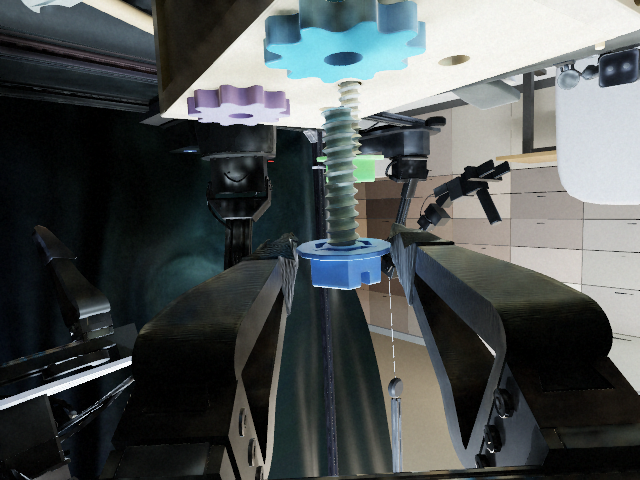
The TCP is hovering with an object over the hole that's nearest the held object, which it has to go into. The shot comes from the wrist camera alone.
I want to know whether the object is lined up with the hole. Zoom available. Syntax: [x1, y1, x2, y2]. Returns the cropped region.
[180, 0, 470, 290]
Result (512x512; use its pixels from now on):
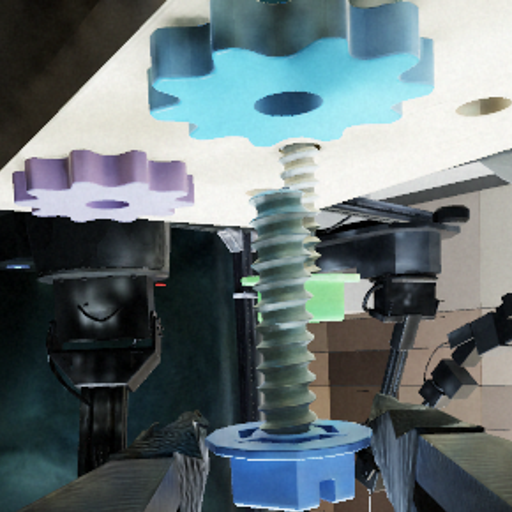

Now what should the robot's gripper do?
Tilt the object's back end 4° towards the camera, pivoting on its leading end. Move the object 3 mm right and 2 mm away from the camera. Then push it straight in.

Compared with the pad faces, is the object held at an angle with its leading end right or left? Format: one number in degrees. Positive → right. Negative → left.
0

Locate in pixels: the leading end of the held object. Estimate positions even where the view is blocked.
[275, 192]

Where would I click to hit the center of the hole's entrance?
[288, 104]

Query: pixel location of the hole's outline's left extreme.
[253, 107]

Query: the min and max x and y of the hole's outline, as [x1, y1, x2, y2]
[253, 91, 323, 116]

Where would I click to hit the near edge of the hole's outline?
[288, 91]

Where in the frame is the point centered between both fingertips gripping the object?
[285, 414]

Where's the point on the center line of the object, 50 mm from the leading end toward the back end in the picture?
[286, 448]

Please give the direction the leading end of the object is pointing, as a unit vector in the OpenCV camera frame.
[-0.05, -0.98, -0.17]

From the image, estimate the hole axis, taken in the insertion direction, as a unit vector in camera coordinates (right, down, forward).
[-0.05, -0.99, -0.11]

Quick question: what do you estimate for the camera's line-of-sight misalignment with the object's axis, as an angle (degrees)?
81°

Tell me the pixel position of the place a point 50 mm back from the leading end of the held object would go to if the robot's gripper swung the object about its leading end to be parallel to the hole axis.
[286, 450]

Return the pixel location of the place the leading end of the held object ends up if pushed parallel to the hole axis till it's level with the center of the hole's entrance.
[272, 102]
